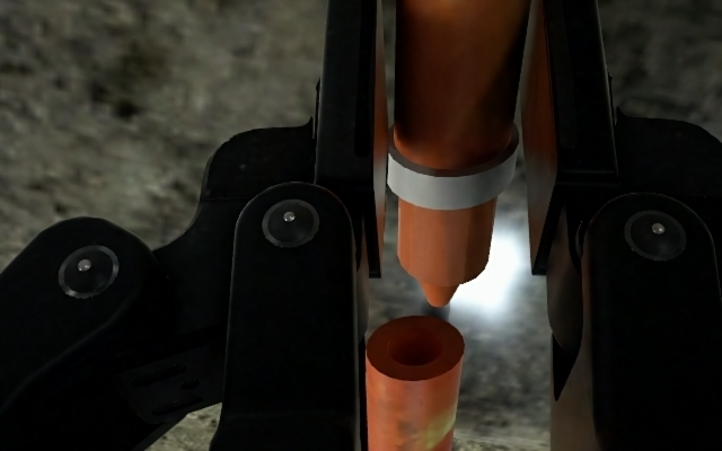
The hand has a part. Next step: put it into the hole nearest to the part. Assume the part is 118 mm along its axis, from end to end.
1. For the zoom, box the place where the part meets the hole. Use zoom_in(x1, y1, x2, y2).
zoom_in(230, 80, 600, 450)
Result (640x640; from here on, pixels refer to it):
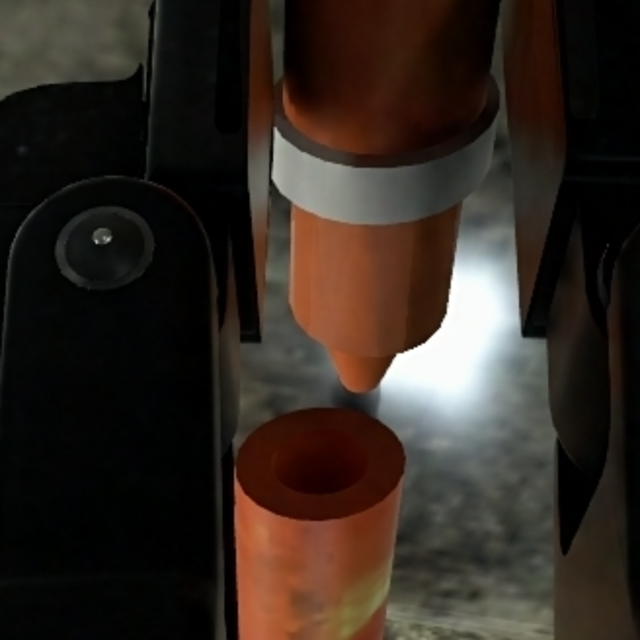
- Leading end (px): (361, 378)
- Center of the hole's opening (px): (320, 462)
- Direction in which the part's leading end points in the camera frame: [0.02, 0.73, 0.68]
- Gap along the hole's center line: 15.2 mm
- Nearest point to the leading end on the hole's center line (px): (326, 357)
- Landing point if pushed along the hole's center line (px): (353, 483)
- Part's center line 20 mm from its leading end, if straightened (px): (374, 218)

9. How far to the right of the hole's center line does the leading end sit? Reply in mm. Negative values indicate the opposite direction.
3.8

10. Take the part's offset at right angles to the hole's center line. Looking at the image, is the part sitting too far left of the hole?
No

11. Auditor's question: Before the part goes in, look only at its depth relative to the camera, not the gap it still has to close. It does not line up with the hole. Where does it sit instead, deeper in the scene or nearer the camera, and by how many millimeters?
Nearer the camera, 3.0 mm

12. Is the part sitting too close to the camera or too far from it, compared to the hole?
Too close

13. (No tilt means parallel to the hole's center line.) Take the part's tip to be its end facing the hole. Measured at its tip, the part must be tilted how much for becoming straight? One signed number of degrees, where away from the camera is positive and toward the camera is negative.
-8.0°

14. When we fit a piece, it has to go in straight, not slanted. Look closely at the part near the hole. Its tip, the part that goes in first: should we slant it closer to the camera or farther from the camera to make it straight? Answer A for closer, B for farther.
A
